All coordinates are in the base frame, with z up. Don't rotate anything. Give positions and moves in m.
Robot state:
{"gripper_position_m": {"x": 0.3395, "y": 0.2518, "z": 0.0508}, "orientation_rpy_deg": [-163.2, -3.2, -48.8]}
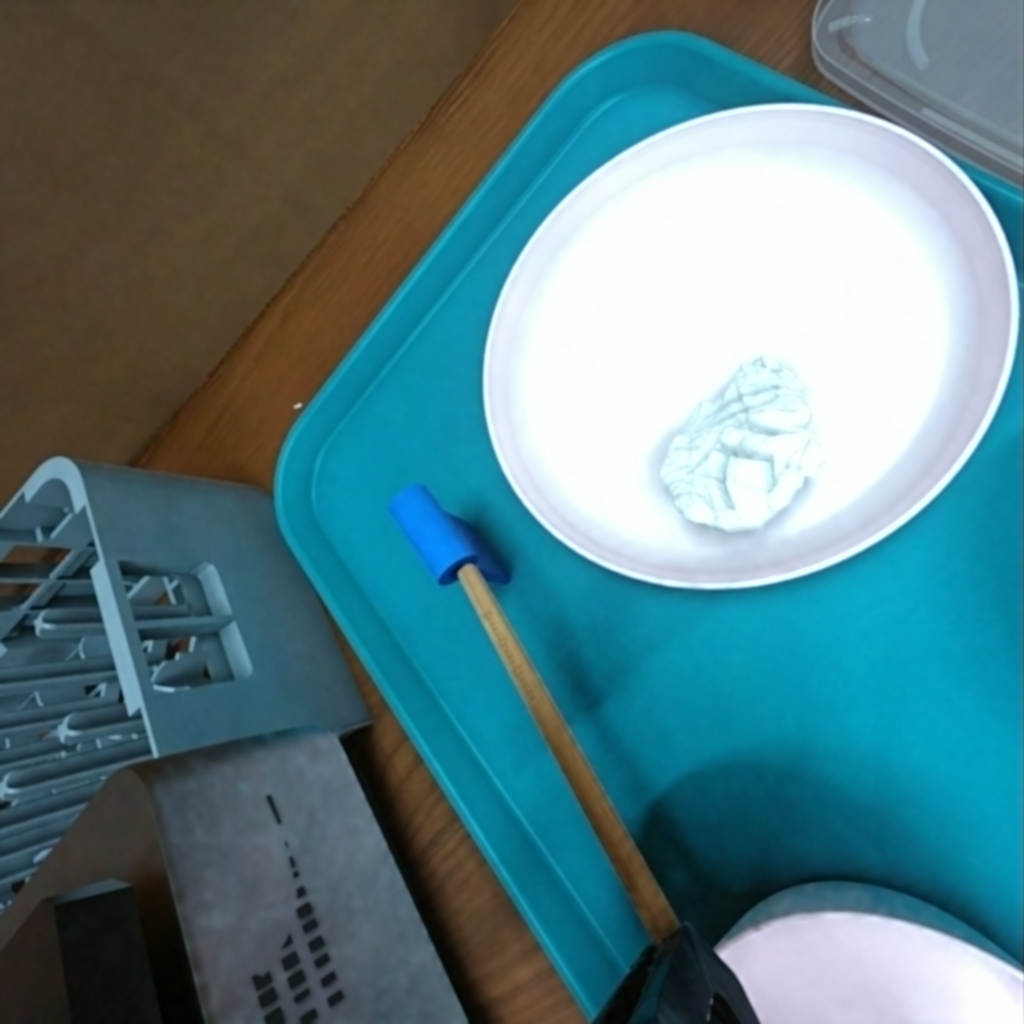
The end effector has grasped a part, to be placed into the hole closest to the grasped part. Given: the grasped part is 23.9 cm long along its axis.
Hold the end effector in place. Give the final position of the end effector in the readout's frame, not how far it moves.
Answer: {"x": 0.3395, "y": 0.2518, "z": 0.0508}
